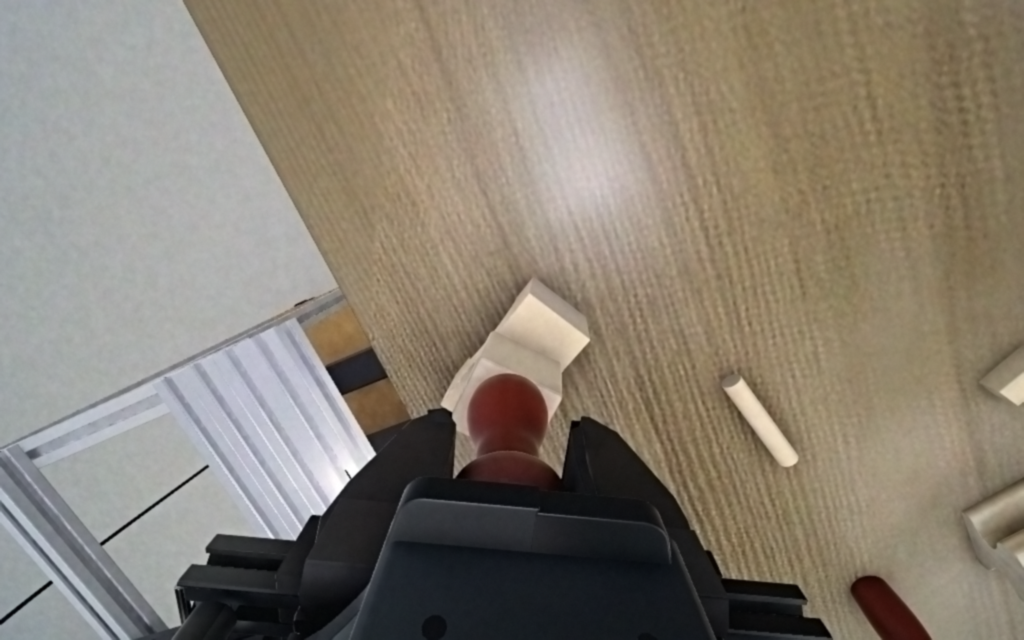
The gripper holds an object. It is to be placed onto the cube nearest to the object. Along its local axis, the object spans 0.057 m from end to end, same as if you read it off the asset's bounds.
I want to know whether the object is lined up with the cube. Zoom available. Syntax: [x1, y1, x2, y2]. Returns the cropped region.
[380, 280, 640, 540]
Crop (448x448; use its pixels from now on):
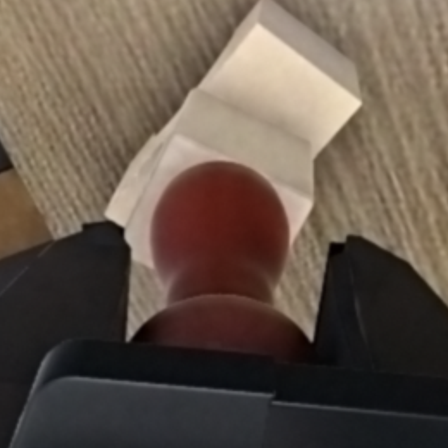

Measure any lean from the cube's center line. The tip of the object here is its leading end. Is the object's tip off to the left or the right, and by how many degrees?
The left, 6°

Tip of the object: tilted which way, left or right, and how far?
6° to the left

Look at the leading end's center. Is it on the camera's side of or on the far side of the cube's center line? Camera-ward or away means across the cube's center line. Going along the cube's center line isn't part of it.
Camera's side

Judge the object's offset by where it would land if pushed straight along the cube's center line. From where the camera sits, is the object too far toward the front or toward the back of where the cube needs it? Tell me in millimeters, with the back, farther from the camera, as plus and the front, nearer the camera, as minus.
-4.5 mm
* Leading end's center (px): (219, 217)
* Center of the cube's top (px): (213, 229)
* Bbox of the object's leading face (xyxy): [155, 158, 284, 273]
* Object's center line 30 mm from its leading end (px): (219, 317)
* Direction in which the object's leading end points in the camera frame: [-0.01, -0.31, 0.95]
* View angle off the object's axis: 29°
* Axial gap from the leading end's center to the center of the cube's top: 3.1 mm
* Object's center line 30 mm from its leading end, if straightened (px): (197, 314)
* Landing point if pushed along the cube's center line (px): (221, 209)
